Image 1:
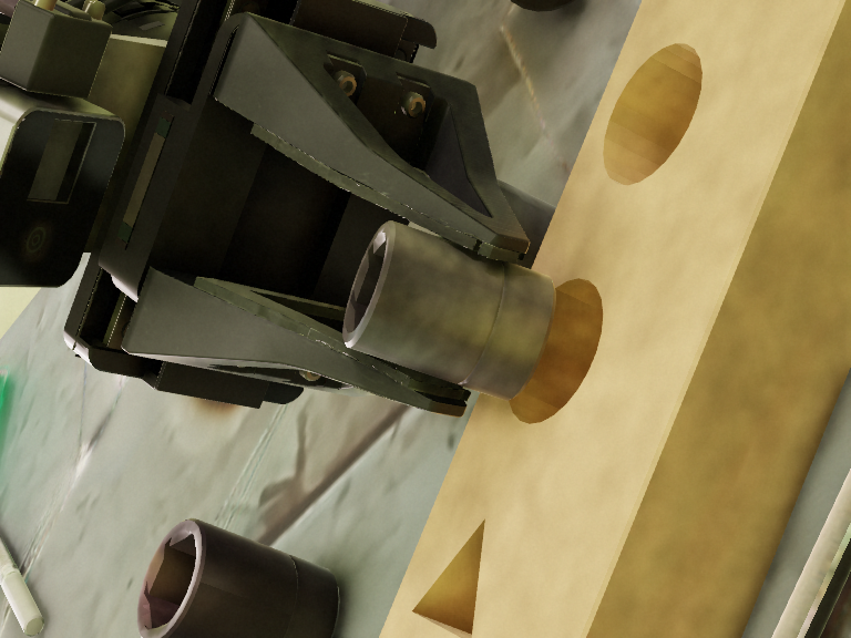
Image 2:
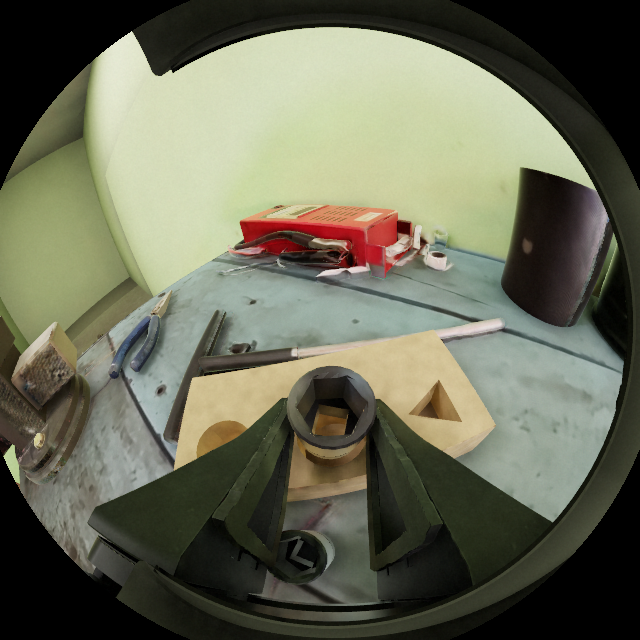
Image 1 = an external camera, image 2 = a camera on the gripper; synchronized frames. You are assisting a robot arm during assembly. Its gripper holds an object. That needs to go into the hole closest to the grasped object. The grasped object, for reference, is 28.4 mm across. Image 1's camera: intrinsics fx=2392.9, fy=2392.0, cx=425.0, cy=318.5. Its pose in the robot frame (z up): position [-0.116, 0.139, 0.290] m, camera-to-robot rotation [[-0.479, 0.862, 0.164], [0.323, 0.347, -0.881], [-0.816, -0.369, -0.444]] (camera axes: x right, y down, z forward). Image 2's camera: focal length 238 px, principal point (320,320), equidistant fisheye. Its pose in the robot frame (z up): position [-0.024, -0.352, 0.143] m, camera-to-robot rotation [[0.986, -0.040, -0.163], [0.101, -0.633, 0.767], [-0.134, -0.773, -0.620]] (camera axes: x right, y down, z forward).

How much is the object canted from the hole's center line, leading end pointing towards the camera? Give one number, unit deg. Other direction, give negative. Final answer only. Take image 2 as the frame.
-14
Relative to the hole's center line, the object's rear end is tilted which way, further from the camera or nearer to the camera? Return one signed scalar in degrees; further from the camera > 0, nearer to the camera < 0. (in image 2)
-14
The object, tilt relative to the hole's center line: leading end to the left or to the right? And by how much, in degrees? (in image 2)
4 degrees left
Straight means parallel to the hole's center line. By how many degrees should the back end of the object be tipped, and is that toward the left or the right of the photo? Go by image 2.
4°, toward the left.
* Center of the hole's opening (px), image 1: (554,350)
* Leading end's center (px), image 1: (530,339)
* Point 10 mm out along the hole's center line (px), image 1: (517,333)
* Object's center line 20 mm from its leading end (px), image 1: (444,310)
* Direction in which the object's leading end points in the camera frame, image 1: [0.92, 0.32, 0.22]
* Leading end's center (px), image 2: (329,429)
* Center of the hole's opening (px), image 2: (331,433)
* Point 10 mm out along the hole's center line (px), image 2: (329,425)
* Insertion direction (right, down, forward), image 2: [0.13, 0.77, 0.62]
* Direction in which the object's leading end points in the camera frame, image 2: [0.02, 0.62, 0.79]
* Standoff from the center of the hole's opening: 6.3 mm
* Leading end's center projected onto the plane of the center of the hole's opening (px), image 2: (331,434)
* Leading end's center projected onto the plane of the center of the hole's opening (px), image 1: (553,350)
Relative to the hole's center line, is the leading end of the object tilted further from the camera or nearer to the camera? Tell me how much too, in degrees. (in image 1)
14 degrees nearer
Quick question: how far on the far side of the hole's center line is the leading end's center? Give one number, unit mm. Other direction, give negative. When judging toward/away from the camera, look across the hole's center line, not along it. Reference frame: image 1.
0.3
